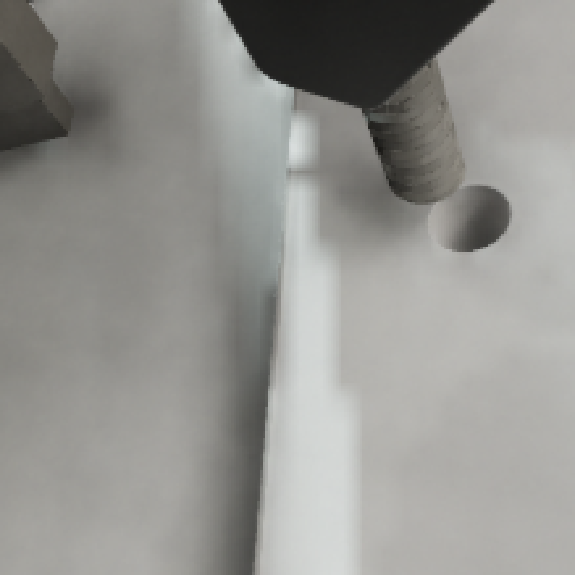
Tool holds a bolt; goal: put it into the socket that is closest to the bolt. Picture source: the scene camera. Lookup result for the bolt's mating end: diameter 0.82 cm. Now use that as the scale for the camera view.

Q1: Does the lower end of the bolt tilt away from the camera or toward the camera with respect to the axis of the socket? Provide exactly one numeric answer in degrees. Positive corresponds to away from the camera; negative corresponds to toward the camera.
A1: -0.5

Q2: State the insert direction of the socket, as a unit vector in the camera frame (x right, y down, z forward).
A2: [0.28, 0.55, 0.79]

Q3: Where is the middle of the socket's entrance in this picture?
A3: [468, 217]

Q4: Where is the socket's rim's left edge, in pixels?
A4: [430, 230]

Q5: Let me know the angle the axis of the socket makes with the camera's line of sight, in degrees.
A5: 38.7

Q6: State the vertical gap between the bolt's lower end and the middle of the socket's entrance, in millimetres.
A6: 7.1

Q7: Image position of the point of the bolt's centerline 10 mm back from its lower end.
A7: [406, 110]

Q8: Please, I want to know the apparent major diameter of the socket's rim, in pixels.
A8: 82

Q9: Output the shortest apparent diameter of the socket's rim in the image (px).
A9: 63

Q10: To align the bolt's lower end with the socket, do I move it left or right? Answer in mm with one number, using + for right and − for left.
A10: 2.9

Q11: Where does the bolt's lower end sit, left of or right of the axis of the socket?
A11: left

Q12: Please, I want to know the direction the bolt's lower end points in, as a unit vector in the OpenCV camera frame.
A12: [0.26, 0.56, 0.79]

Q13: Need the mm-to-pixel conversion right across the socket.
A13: 9.2

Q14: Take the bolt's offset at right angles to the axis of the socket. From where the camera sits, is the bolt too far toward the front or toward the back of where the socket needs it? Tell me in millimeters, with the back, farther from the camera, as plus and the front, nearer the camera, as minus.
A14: +1.4 mm

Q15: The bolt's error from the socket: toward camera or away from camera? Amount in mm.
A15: Away from camera, 1.4 mm.

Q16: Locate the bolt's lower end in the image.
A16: [426, 176]

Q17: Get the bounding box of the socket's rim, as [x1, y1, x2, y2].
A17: [429, 184, 509, 250]

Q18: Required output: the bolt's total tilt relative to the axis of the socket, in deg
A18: 1.6
